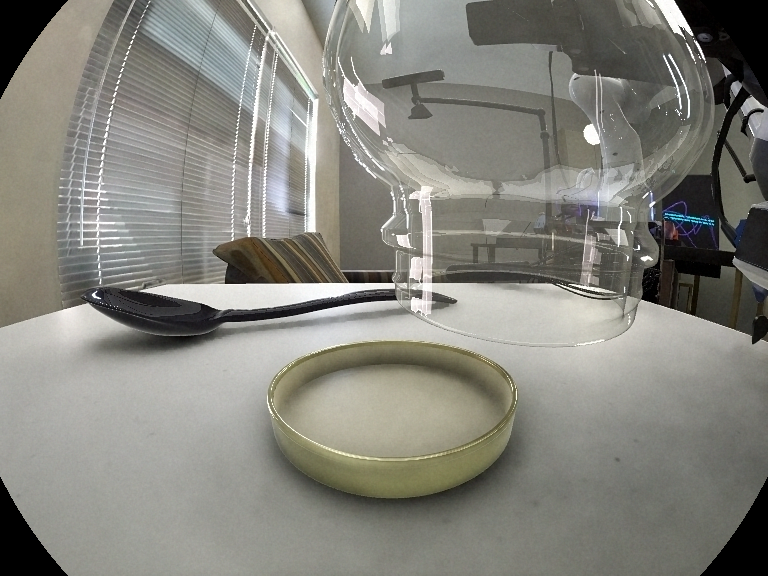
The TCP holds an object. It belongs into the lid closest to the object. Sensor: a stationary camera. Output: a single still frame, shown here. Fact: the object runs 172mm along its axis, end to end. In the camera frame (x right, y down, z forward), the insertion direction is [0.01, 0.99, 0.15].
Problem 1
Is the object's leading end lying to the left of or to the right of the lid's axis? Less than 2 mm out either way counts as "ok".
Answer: Right
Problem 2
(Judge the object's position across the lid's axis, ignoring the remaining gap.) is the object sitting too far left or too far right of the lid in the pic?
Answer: too far right
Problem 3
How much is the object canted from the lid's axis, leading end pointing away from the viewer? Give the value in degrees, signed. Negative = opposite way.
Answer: 6
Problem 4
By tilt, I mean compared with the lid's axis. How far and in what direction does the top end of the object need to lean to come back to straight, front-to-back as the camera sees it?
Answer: 6° away from the camera
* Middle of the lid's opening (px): x=392, y=379
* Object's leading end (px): x=516, y=295
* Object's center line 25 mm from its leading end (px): x=521, y=190
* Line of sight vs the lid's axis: 64 degrees
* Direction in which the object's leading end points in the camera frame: [0.02, 0.96, 0.26]
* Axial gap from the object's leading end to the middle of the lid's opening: 23.3 mm
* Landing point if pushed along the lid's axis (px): x=506, y=383
